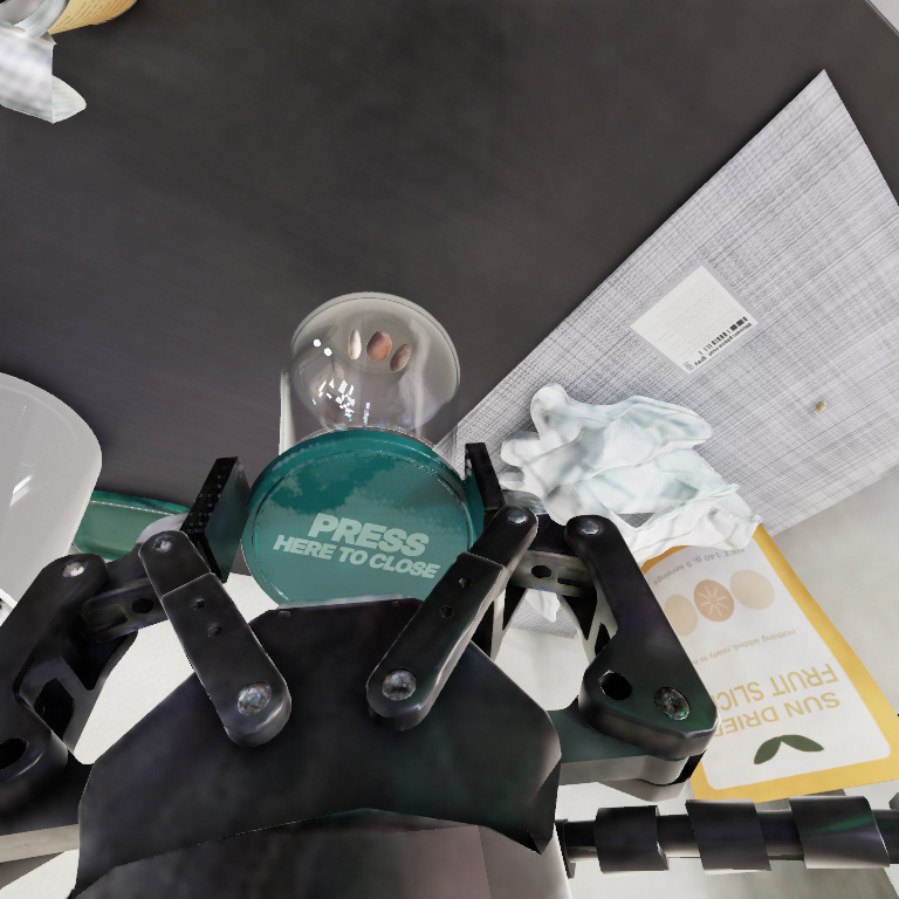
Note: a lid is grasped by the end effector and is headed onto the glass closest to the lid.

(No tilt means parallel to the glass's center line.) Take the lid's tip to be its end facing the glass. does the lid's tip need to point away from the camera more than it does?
no
